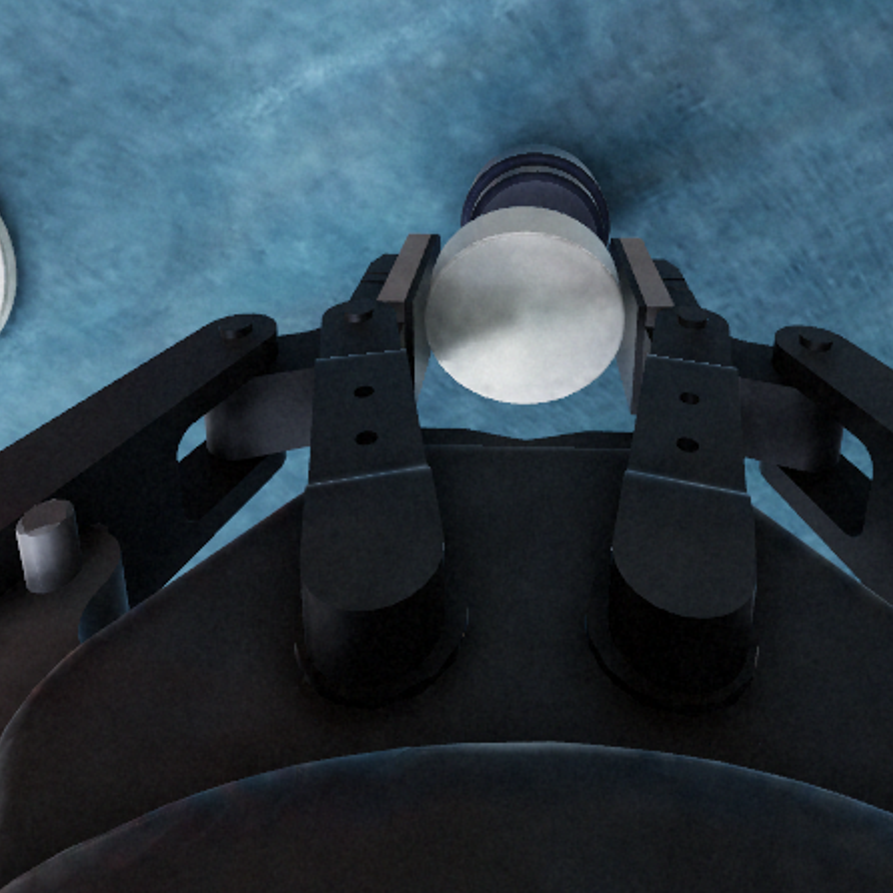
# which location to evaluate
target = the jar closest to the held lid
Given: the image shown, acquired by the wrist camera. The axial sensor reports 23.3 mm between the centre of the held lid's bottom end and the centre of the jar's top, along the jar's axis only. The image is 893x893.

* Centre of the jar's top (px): (535, 241)
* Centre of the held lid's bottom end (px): (524, 289)
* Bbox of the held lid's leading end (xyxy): [432, 205, 618, 366]
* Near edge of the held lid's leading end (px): (522, 205)
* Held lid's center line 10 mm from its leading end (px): (524, 316)
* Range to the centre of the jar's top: 17.0 cm
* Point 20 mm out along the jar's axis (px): (537, 267)
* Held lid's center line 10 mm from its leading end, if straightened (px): (524, 307)
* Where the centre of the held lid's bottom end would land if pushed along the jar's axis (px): (524, 256)
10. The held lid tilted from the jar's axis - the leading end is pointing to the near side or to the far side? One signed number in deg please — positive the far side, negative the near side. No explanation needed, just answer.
-11
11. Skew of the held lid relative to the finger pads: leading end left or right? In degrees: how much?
0°
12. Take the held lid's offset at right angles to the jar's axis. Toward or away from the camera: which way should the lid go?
Toward the camera
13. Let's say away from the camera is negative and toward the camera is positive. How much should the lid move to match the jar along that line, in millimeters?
+3.8 mm
